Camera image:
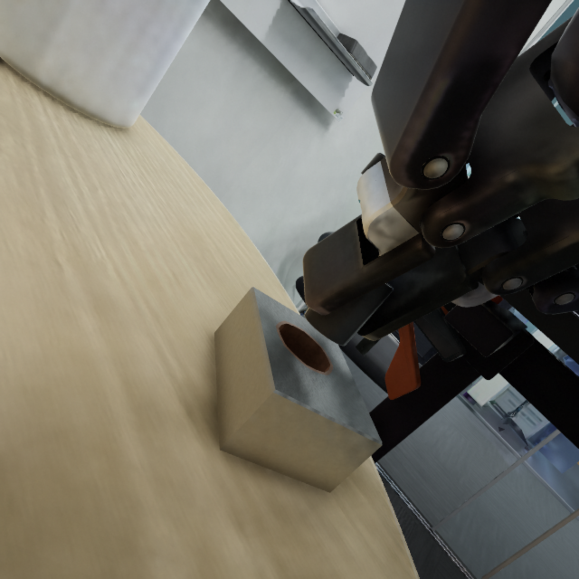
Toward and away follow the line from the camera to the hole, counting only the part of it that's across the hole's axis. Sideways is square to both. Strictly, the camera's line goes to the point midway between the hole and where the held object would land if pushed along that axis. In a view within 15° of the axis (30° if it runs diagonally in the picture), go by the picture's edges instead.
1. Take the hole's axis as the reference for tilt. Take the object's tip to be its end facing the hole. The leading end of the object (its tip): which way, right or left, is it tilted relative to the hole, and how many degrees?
Right, 5°
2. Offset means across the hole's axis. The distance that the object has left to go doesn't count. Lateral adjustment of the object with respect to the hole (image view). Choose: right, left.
Left
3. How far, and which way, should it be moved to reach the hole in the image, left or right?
0.9 mm left
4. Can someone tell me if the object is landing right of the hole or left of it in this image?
It's landing right of it.
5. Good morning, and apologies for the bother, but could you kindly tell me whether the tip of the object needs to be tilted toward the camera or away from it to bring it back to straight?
Away
